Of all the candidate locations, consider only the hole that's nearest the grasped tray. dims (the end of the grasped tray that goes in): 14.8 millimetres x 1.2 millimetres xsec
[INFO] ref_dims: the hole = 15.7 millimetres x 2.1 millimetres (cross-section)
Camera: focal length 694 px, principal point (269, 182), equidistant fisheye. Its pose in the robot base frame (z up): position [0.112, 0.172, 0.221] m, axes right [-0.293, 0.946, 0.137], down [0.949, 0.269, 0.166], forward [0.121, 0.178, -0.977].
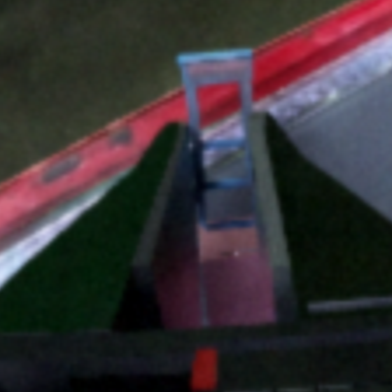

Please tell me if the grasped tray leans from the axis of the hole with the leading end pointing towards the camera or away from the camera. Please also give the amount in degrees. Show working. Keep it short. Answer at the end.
If it were straight, the grasped tray would be seen about 76° from end-on
It's seen about 67° from end-on
Its back end leans 76 - 67 = 9° towards the camera, so its leading end points away from the camera
Answer: away, 9°
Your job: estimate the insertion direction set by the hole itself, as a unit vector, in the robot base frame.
[0.93, 0.37, 0.00]
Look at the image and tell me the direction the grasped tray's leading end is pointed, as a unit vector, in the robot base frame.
[0.91, 0.38, -0.16]
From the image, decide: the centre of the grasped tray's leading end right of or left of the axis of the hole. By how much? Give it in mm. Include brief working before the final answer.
Leading end at (231, 228), hole at (257, 249)
Gap along the axis ≈ 6.8 mm
Pushed straight in, it lands at (233, 255)
Its miss has a component of 24.6 px left
Scale that way ≈ 4.11 px/mm
Offset = 24.6 / 4.11 = 6.0 mm
Answer: left, 6.0 mm
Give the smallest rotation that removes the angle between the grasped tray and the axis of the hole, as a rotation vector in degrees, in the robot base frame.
[3, -8, -1]
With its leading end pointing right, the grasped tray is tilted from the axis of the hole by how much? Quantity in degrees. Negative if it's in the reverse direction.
0
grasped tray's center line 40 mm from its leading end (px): (215, 62)
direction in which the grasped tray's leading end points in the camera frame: [0.07, 0.94, 0.33]
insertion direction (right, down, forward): [0.08, 0.98, 0.18]
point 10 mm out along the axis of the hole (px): (254, 210)
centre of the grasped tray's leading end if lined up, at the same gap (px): (255, 222)
